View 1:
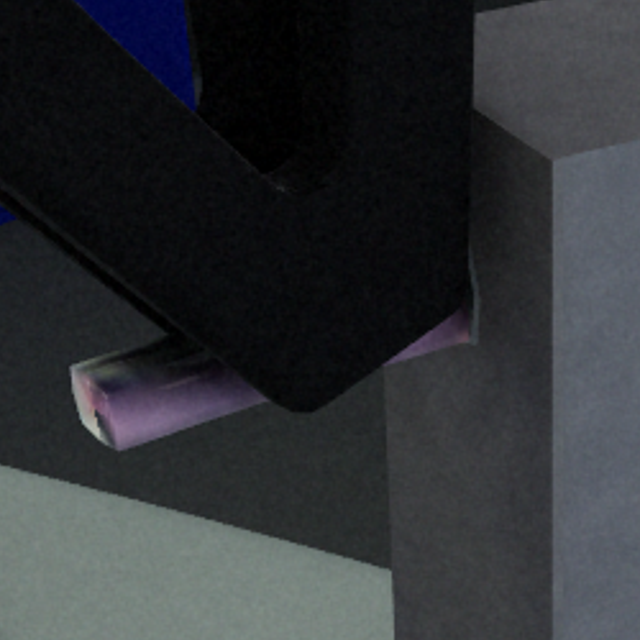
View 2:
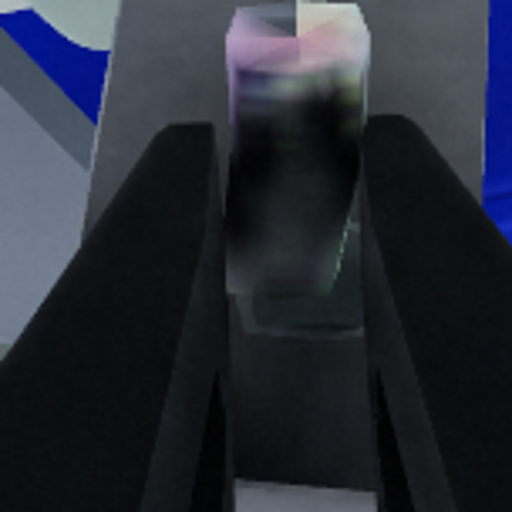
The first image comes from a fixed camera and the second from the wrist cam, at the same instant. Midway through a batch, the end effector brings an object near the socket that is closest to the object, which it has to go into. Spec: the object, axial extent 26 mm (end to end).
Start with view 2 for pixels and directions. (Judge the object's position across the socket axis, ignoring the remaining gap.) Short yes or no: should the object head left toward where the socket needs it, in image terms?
No
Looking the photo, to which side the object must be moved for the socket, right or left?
Right
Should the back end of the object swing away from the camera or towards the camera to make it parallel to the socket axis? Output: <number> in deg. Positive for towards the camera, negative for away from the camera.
3
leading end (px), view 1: (447, 298)
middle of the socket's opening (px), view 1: (437, 276)
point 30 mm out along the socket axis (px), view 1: (26, 376)
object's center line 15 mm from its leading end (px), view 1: (247, 360)
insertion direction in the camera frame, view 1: [0.90, -0.24, 0.35]
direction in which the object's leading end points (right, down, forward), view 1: [0.90, -0.30, 0.33]
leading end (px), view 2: (279, 268)
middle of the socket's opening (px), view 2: (329, 279)
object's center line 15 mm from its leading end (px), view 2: (289, 145)
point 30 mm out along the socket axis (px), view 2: (366, 35)
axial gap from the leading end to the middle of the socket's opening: 0.9 mm
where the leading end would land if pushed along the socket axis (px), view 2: (278, 274)
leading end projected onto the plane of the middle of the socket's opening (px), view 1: (459, 295)
